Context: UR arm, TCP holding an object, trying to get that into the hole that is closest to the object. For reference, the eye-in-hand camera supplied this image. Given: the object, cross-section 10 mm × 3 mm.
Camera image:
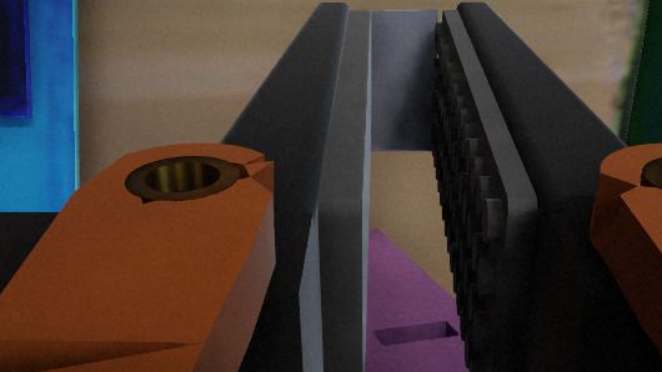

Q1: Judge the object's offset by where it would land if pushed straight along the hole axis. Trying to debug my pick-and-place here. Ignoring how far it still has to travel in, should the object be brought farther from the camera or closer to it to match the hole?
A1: Farther
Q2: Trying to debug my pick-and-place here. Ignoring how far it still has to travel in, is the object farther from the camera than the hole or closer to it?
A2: Closer
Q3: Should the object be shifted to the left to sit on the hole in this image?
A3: No
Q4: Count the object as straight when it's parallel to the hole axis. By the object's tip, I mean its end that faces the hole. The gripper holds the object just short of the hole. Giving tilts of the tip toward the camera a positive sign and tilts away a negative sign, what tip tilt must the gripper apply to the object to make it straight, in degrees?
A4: -10°
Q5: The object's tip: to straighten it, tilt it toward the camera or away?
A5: Away, by 10°.
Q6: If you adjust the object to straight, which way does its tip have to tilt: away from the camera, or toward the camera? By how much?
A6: Away from the camera, 10 degrees
